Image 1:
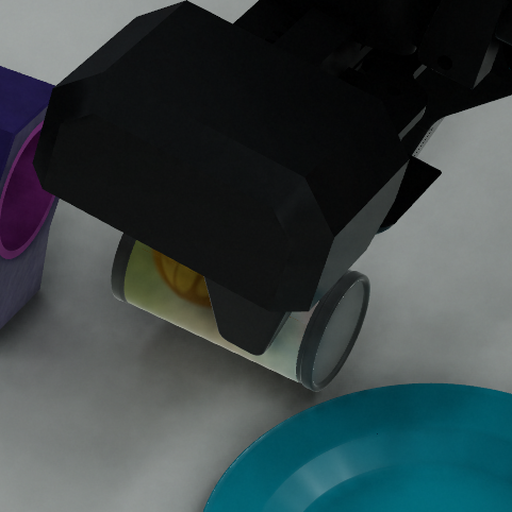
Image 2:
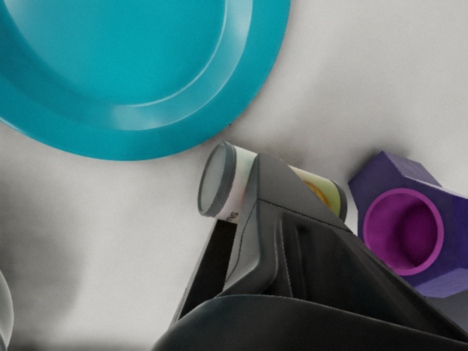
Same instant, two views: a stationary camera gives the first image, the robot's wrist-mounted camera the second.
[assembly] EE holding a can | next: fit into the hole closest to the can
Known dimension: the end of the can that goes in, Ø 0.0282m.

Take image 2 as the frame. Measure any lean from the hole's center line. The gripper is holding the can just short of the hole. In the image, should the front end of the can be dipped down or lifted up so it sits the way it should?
up
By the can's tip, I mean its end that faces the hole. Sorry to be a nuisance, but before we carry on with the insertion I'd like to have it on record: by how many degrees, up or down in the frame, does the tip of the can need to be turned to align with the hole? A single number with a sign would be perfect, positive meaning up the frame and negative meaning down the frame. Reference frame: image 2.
+3°
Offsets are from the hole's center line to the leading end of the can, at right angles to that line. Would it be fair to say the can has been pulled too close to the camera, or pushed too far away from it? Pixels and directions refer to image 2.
pushed
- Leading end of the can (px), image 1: (141, 241)
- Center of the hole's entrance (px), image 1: (31, 188)
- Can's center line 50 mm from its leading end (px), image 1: (338, 328)
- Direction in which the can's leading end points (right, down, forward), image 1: [-0.85, -0.39, 0.35]
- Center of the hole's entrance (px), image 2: (397, 229)
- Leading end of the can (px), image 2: (322, 211)
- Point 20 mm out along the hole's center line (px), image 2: (358, 221)
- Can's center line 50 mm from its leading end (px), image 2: (212, 180)
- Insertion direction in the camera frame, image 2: [0.92, 0.22, 0.33]
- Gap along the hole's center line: 23 mm
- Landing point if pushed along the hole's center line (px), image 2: (363, 220)
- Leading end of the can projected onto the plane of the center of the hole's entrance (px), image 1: (51, 208)
